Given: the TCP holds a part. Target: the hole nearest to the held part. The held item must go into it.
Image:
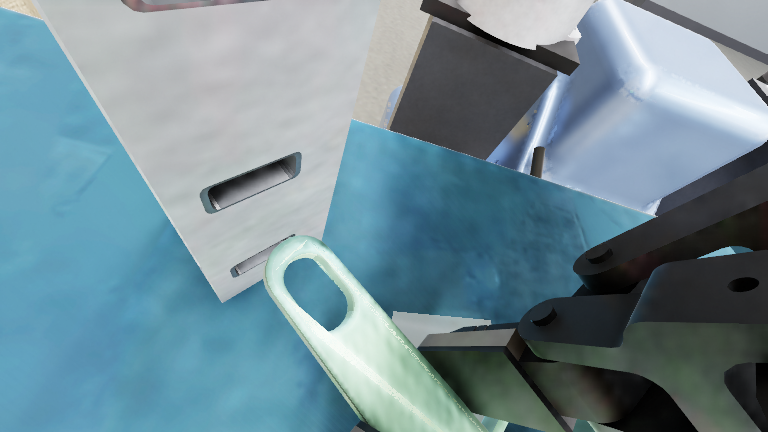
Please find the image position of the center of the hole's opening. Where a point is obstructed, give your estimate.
(256, 182)
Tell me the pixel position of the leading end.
(281, 243)
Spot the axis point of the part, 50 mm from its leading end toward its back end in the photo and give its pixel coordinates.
(395, 394)
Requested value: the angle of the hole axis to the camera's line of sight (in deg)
57.8 degrees
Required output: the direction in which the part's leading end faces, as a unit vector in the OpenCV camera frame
[-0.60, -0.80, 0.00]
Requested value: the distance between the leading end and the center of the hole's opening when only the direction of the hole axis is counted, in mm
13.3 mm
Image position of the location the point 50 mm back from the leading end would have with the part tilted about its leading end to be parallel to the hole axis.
(402, 413)
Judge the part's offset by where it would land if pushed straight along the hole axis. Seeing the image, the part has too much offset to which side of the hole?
The left
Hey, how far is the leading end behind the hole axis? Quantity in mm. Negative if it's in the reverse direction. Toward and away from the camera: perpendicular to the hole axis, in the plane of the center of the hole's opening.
+10.1
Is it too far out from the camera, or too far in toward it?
Too far out from the camera, 10.1 mm.
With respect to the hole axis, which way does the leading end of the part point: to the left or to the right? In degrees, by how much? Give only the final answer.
left, 1.1 degrees
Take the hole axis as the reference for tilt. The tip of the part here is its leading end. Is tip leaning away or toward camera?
toward
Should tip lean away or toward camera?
away
